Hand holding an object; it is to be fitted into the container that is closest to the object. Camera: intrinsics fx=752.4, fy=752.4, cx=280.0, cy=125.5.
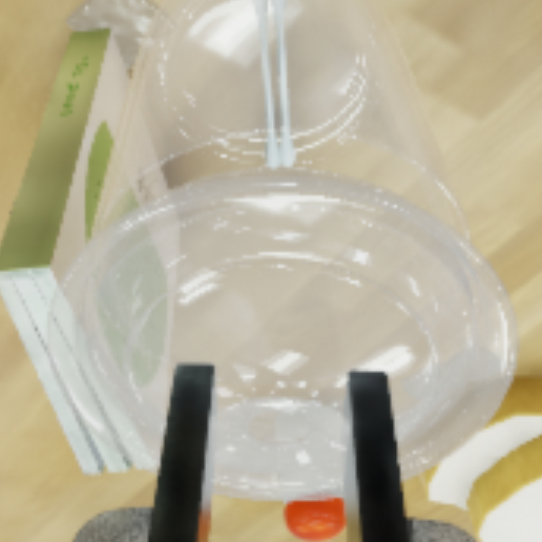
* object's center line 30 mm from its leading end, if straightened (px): [289, 460]
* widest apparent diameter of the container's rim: 373 px
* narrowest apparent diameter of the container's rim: 248 px
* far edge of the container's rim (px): [287, 382]
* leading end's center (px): [282, 323]
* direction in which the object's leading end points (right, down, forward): [0.02, -0.54, 0.84]
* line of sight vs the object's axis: 47°
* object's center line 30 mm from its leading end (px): [279, 451]
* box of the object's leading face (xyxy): [86, 164, 480, 444]
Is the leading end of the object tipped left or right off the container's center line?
right
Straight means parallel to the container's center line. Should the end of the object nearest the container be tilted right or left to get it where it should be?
left
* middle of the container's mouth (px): [281, 276]
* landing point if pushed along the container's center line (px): [278, 263]
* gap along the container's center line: 17.0 mm
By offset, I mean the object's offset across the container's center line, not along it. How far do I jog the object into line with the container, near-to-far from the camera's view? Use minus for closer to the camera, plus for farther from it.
+4.8 mm
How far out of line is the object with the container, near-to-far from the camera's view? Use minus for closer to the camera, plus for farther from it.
-4.8 mm
